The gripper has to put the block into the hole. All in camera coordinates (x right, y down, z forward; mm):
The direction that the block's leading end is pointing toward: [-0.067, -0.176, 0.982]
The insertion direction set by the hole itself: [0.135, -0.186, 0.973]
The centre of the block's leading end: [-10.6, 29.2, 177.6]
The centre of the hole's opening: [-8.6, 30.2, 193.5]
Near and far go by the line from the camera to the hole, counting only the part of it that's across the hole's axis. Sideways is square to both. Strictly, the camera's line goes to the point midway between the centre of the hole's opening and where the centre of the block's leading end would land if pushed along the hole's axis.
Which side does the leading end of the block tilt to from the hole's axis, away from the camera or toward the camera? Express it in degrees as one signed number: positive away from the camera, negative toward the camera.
6

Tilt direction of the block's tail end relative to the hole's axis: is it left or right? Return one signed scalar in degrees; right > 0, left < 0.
10

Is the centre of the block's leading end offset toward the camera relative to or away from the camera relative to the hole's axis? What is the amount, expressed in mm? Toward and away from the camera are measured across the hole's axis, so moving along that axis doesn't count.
Toward, 3.6 mm
